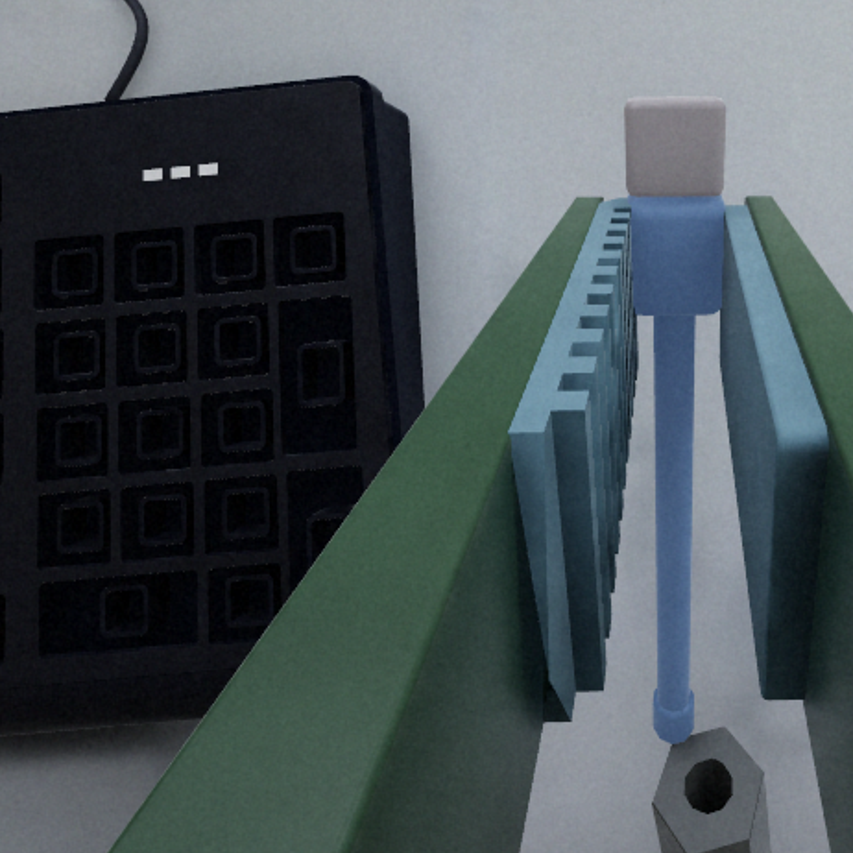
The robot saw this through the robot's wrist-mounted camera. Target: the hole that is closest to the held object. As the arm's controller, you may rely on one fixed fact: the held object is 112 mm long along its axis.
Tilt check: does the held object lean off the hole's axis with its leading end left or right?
left
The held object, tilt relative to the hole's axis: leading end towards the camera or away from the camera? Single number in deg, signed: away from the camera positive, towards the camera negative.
1
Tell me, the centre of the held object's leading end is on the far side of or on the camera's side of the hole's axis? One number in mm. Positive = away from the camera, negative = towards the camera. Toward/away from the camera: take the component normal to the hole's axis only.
10.0
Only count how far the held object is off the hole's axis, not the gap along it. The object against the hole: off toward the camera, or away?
away
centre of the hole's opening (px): (708, 786)
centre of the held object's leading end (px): (673, 725)
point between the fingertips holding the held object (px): (675, 285)
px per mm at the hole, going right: 6.1
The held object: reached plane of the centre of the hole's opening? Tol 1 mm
yes
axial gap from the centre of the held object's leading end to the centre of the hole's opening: 0.9 mm
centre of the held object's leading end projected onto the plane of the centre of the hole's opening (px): (674, 728)
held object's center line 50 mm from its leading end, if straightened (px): (638, 514)
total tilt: 5°
